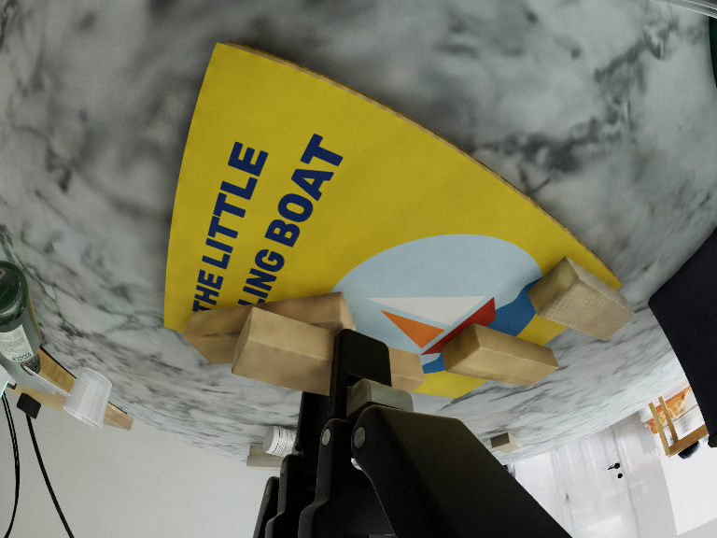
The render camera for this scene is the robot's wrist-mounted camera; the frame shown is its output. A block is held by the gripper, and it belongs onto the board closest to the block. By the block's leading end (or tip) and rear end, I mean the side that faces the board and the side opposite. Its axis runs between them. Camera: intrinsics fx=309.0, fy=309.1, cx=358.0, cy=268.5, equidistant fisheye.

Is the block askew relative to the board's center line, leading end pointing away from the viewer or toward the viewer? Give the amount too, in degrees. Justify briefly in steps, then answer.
Leading end at [331, 351]
10 mm back along its center line: [332, 371]
If it were straight, that would be at [330, 372]
The difference has a component of 0.8 px toward the viewer
At about 1.18 px/mm, that's 0.8 / 1.18 = 0.7 mm
Its rear end leans asin(0.7 / 10) = 4° that way, so its leading end points away from the viewer
Answer: Away, 4 deg
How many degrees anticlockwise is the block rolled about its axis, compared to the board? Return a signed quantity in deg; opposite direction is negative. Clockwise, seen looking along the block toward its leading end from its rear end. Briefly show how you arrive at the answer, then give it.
Across its leading end, its midline runs from [243, 325] to [402, 368]
Matched to the board, that would run from [242, 329] to [405, 365]
So it's rolled about 3° clockwise
Answer: -3
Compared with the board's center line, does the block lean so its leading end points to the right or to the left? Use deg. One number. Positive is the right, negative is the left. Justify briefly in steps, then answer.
Leading end at [331, 351]
10 mm back along its center line: [332, 371]
If it were straight, that would be at [330, 372]
The difference has a component of 2.5 px to the right
At about 2.52 px/mm, that's 2.5 / 2.52 = 1.0 mm
Its rear end leans asin(1.0 / 10) = 6° that way, so its leading end points to the left
Answer: -6
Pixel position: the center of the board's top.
[389, 321]
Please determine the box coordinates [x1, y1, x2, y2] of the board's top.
[163, 108, 580, 397]
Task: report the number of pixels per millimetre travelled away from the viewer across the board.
1.3
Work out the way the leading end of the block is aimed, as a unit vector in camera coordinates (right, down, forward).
[-0.11, -0.63, 0.77]
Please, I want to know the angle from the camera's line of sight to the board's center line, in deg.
53 deg
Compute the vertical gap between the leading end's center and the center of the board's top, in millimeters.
15.6 mm
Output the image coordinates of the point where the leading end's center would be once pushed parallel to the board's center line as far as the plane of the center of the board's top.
[332, 321]
